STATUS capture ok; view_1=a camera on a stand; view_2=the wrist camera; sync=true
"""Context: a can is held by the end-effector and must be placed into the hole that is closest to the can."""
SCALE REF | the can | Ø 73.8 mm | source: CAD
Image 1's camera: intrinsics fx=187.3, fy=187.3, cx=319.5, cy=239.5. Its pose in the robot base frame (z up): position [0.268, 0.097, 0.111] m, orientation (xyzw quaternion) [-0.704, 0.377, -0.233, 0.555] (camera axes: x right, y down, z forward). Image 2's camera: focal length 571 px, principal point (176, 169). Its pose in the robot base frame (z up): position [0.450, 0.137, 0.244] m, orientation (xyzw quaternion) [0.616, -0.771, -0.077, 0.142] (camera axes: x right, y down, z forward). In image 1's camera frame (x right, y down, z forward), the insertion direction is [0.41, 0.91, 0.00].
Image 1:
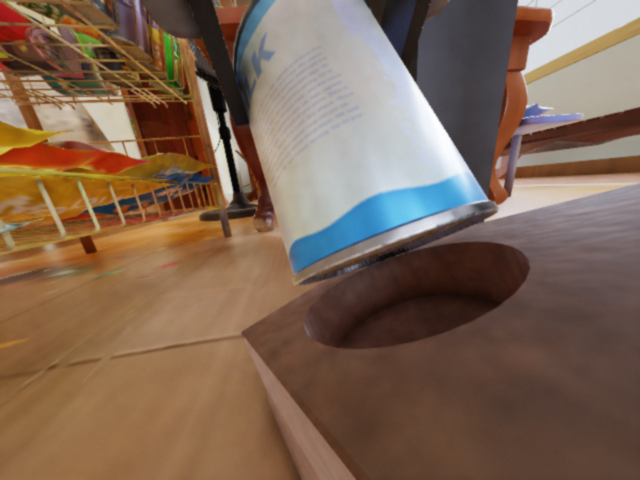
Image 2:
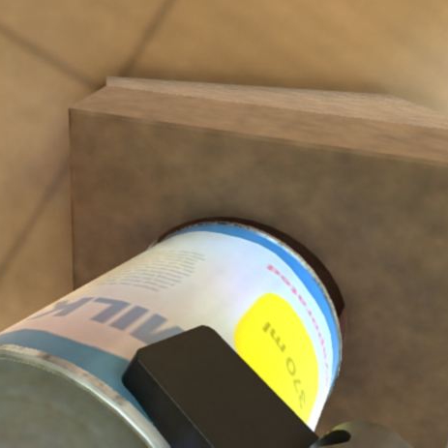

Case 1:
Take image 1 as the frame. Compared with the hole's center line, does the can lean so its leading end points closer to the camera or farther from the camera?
Closer
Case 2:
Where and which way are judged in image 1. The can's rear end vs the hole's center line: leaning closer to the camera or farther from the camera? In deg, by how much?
15 degrees farther
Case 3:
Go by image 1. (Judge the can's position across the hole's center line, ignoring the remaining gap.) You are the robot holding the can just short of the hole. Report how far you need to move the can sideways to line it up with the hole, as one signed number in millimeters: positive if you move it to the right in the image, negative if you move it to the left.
-0.9 mm
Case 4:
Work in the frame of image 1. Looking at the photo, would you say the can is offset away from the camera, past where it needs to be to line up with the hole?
Yes
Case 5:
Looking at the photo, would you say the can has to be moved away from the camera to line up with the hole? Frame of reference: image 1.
No
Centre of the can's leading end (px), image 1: (383, 256)
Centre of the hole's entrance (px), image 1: (391, 281)
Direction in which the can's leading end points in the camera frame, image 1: [0.32, 0.92, -0.25]
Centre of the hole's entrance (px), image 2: (233, 315)
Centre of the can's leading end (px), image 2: (227, 329)
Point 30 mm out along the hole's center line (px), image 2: (213, 373)
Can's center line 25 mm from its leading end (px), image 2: (198, 362)
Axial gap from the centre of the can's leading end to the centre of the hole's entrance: 10.1 mm
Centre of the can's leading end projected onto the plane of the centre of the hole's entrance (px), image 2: (233, 312)
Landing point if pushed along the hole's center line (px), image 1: (393, 279)
